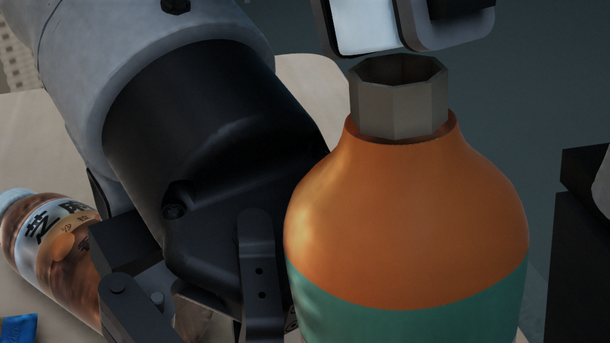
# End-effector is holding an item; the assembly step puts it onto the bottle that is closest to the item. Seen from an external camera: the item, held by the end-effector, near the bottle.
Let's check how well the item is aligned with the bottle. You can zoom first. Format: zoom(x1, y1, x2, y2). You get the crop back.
zoom(300, 0, 510, 210)
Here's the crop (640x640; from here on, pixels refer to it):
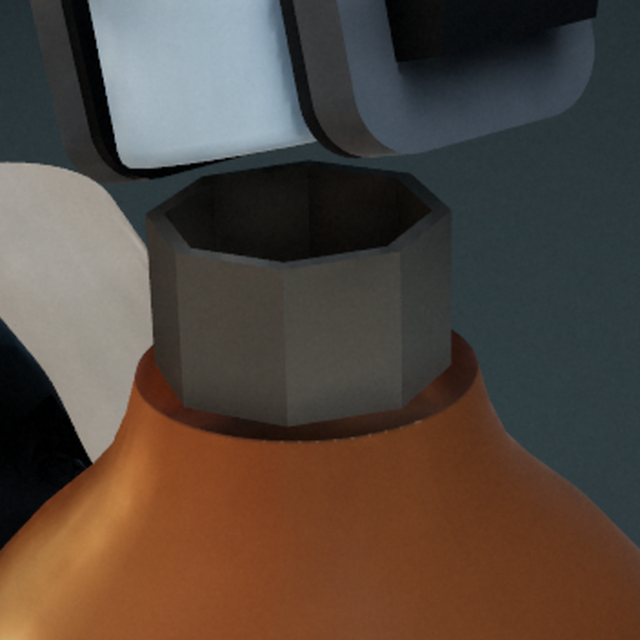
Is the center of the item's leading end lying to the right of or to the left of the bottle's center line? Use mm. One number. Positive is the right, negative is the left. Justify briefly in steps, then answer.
Lower end at [306, 133], bottle at [296, 211]
Gap along the axis ≈ 6.7 mm
Pushed straight on, it lands at [307, 212]
Its miss has a component of 10.9 px to the right
Scale that way ≈ 12.61 px/mm
Offset = 10.9 / 12.61 = 0.9 mm
=> 0.9
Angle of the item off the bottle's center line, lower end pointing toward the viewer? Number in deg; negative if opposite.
16
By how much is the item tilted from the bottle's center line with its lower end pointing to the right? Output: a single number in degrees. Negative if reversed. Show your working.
Lower end at [306, 133]
10 mm back along its center line: [283, 5]
If it were straight, that would be at [303, 8]
The difference has a component of 20.0 px to the left
At about 13.07 px/mm, that's 20.0 / 13.07 = 1.5 mm
Its rear end leans asin(1.5 / 10) = 9° that way, so its lower end points to the right
=> 9
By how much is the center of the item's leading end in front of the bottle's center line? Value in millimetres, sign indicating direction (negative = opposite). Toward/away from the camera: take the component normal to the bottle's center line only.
0.4
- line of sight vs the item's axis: 87°
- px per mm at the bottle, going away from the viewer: 4.4
